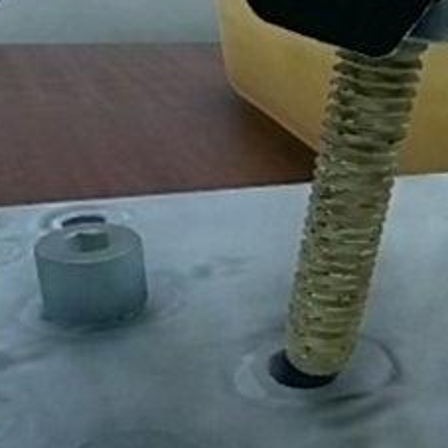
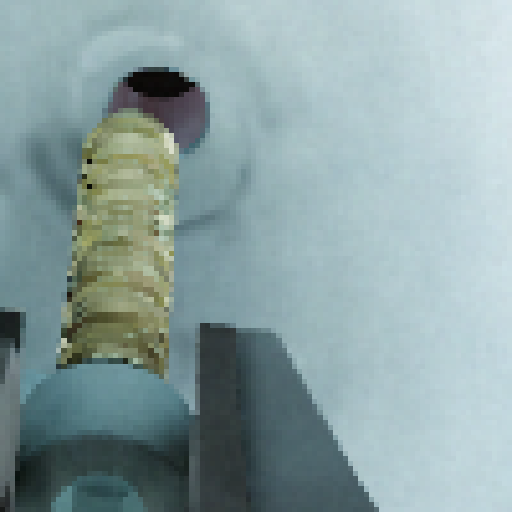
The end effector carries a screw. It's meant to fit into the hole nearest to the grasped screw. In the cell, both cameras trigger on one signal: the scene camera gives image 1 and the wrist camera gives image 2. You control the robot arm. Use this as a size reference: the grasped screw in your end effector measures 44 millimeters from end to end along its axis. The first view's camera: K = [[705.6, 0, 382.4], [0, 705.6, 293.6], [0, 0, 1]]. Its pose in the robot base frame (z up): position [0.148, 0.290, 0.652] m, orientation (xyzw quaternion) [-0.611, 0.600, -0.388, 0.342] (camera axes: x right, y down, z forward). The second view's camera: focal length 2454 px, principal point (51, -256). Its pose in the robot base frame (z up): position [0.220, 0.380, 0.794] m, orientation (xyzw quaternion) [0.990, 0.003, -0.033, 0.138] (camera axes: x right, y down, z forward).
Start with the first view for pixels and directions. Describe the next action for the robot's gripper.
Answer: Tilt the screw's rear end 9° left, pivoting on its leading end. Move the screw 1 mm left and 2 mm away from the camera. Then slide it straight in.
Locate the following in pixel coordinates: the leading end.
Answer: (316, 360)
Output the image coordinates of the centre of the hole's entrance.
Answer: (304, 366)
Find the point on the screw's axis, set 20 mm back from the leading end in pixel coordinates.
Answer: (352, 191)
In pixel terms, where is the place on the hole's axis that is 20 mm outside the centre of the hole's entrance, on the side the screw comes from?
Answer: (307, 201)
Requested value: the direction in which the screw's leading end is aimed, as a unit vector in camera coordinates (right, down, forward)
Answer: [-0.22, 0.86, 0.46]
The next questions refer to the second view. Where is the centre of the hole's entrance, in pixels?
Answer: (157, 114)
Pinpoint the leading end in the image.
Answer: (129, 141)
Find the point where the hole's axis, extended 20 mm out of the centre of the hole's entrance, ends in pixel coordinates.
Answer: (150, 225)
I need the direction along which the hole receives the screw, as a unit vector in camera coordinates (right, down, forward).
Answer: [0.07, -0.27, 0.96]
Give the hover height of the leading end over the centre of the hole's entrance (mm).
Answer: 2
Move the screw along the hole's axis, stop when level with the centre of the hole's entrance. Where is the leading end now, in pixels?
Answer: (130, 129)
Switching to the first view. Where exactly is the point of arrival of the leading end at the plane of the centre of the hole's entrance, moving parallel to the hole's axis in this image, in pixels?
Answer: (316, 378)
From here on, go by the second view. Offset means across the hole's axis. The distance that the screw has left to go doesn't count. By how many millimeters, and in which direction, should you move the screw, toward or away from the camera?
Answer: 2 mm toward the camera
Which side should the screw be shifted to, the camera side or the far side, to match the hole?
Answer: The camera side, 2 mm.
